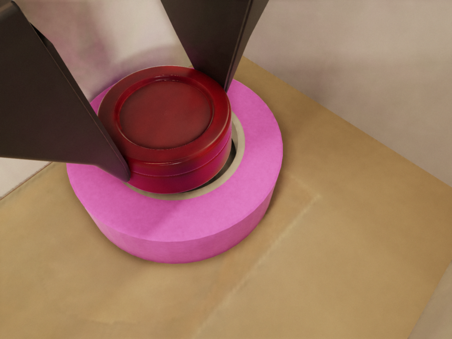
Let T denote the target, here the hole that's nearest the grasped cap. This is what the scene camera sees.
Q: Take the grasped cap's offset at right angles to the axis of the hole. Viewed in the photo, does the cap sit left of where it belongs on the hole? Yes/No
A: Yes
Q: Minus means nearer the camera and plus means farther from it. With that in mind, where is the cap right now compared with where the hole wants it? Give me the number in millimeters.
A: -2.0 mm
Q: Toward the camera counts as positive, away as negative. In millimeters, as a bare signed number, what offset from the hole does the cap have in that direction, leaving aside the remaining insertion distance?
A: 2.0
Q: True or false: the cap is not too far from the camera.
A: True
